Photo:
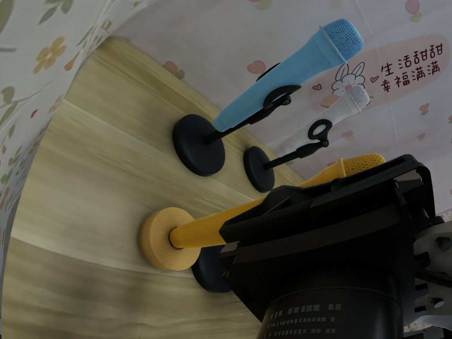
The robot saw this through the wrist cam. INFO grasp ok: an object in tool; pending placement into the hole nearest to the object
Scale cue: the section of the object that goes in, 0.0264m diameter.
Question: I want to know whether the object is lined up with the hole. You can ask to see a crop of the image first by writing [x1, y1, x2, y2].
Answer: [160, 200, 260, 300]
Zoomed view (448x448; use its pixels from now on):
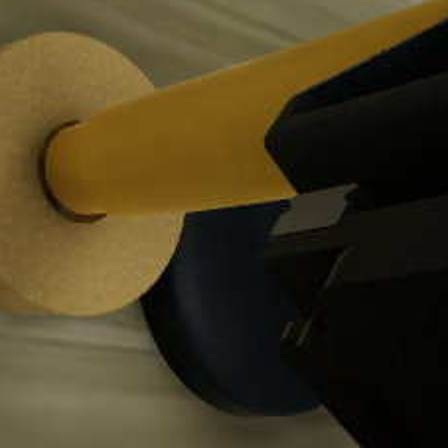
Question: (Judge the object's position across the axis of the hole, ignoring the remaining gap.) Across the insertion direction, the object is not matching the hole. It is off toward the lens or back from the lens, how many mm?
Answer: Toward the lens, 1.6 mm.
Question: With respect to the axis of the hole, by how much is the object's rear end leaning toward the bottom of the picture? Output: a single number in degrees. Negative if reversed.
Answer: -1
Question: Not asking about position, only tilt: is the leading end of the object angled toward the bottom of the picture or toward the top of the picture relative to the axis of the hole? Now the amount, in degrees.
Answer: down, 1 deg
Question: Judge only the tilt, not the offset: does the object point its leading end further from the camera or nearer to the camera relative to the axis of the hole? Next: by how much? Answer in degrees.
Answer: 0 deg
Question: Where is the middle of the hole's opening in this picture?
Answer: (81, 171)
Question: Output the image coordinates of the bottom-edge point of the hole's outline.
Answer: (91, 223)
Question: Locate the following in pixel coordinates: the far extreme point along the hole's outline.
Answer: (120, 164)
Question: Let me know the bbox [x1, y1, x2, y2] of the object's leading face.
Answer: [43, 126, 114, 214]
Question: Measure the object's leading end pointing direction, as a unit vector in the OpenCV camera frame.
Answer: [-0.75, 0.34, 0.57]
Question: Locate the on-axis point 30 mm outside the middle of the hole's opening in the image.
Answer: (152, 159)
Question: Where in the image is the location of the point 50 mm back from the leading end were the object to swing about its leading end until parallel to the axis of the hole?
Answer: (207, 146)
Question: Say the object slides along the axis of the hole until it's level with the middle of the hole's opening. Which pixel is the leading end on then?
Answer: (76, 171)
